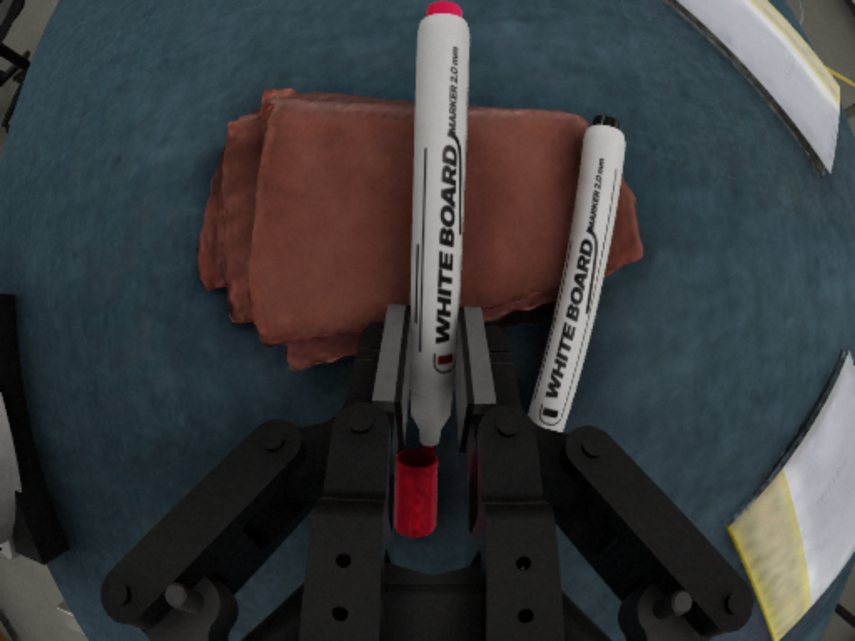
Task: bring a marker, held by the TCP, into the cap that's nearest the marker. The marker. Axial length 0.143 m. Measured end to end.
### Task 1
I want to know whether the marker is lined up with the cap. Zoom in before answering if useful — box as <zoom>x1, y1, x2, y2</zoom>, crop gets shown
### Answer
<zoom>330, 330, 500, 500</zoom>
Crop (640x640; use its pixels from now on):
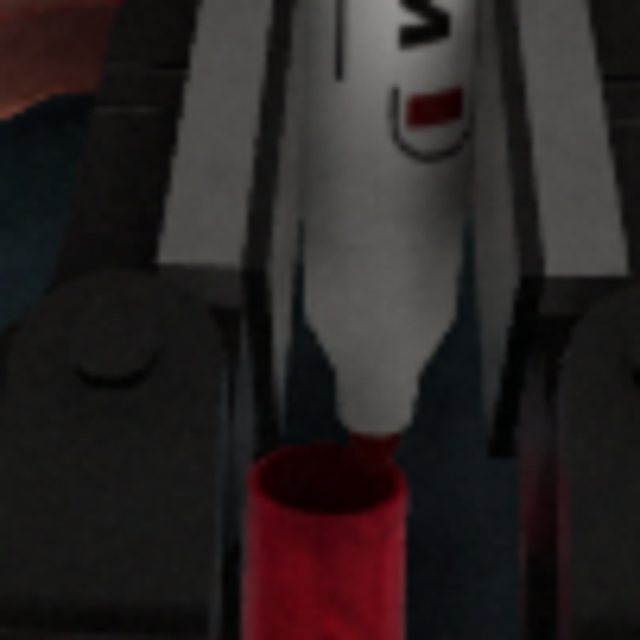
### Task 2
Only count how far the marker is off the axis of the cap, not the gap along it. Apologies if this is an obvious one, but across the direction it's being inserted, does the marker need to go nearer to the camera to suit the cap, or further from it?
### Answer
further
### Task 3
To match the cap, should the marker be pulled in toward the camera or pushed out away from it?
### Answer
Pushed out
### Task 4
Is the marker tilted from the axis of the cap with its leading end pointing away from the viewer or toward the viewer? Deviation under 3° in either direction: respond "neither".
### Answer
Away
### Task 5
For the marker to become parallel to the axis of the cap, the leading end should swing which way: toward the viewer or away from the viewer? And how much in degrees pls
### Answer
Toward, 7°
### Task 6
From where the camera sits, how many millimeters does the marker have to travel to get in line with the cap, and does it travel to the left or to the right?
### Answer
4 mm, to the left
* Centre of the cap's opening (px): [327, 479]
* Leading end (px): [373, 469]
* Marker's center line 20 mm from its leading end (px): [380, 278]
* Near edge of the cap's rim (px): [324, 514]
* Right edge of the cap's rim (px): [397, 481]
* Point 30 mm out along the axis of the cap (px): [338, 177]
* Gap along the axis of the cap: 3 mm
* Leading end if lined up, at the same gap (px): [328, 451]
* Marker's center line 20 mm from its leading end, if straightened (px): [382, 266]
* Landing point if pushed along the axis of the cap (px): [371, 497]
